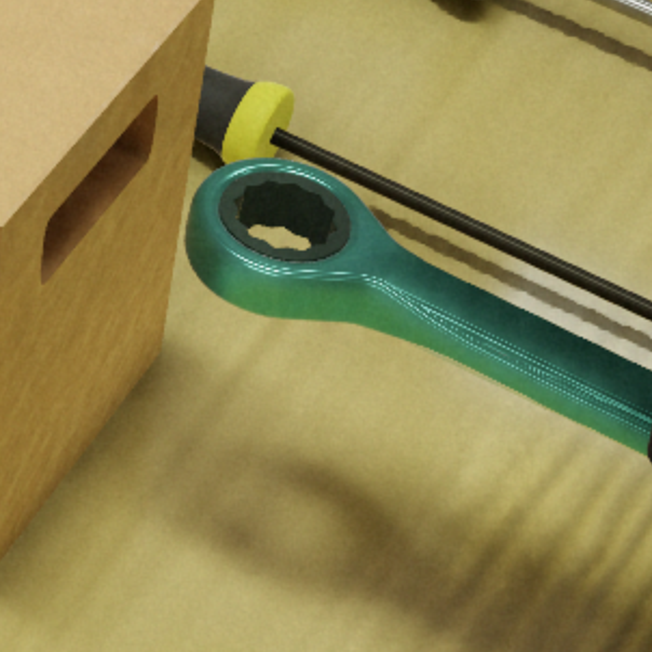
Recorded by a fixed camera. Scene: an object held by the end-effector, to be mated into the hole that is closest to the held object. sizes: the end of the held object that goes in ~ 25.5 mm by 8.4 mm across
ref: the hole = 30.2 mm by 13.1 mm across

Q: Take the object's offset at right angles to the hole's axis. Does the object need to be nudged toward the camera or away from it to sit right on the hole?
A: Toward it
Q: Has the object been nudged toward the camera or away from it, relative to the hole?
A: Away from it
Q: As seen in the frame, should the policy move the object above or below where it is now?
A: Below
